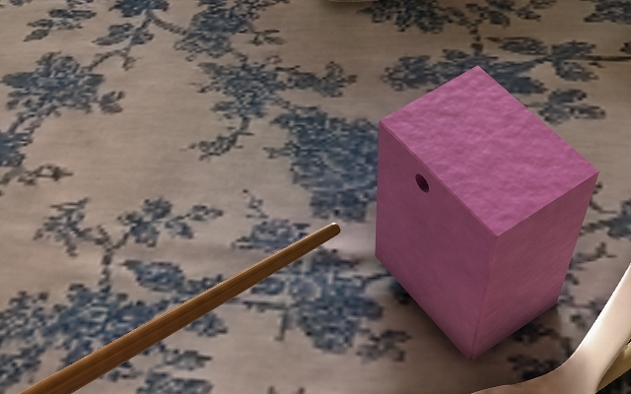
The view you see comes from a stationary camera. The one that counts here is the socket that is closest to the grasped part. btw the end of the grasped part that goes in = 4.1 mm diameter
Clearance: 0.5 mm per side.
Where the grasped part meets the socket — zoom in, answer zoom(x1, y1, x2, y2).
zoom(240, 140, 470, 370)
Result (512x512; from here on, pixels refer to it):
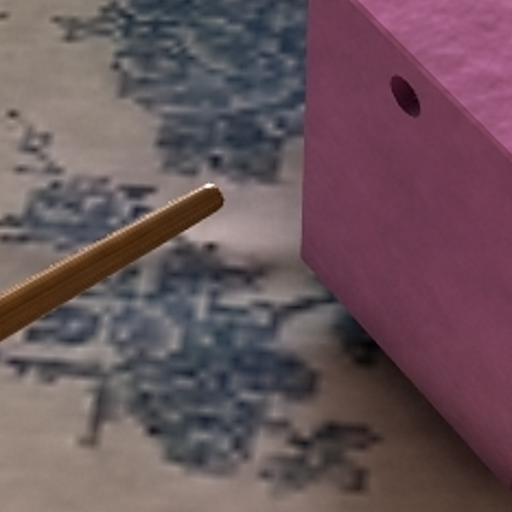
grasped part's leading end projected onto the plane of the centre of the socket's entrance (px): (408, 80)
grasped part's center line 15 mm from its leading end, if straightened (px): (97, 265)
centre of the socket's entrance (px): (405, 96)
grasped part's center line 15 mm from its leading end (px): (92, 265)
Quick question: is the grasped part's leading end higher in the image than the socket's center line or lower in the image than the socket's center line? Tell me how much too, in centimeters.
higher, 0.13 cm
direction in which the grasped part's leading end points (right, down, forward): [0.86, -0.48, 0.19]
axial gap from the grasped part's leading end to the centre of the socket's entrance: 2.48 cm
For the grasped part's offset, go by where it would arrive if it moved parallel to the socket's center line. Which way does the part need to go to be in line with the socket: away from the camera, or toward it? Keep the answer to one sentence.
It needs to go away from the camera.
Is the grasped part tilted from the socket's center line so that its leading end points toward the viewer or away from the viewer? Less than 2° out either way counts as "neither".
toward
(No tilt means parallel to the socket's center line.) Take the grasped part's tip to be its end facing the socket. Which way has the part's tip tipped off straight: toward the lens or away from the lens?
Toward the lens, by 8°.
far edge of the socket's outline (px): (396, 101)
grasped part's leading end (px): (219, 193)
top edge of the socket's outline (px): (393, 75)
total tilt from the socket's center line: 8°
